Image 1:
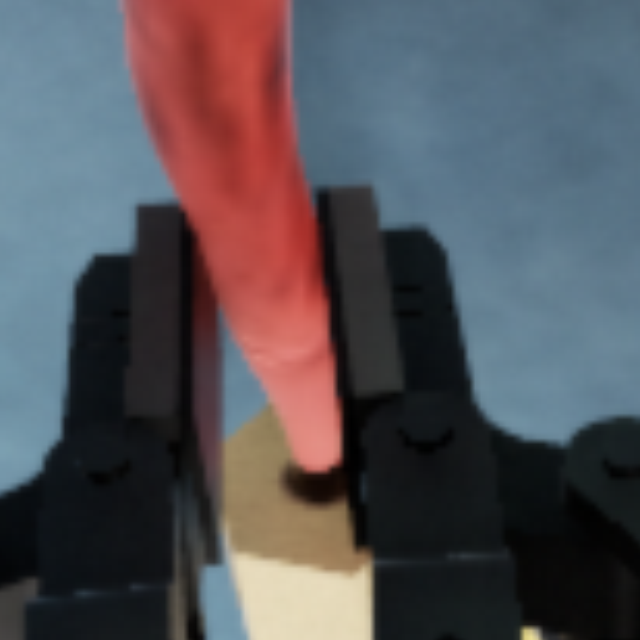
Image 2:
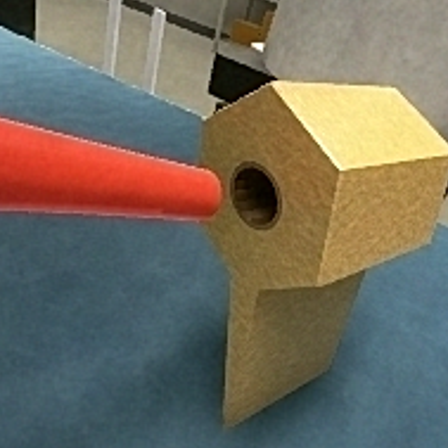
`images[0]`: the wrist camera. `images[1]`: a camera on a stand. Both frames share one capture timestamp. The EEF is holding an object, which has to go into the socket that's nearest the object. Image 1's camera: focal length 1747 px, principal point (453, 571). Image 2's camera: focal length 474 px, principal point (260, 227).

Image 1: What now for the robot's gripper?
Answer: Tilt the object's back end 16° farther from the camera, pivoting on its leading end. Shift the object 1.8 mm farther from the camera. Then push it straight in.
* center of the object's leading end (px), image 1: (317, 446)
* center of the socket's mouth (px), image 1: (321, 477)
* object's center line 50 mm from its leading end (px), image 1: (295, 322)
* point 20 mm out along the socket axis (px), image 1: (312, 405)
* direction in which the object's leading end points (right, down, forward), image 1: [-0.02, 0.25, 0.97]
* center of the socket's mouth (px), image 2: (254, 196)
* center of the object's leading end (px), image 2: (203, 195)
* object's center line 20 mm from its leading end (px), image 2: (87, 177)
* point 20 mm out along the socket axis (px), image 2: (155, 213)
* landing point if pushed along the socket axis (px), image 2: (257, 187)
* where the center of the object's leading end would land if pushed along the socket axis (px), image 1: (322, 487)
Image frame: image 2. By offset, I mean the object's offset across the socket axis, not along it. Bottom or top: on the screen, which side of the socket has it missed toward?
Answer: top
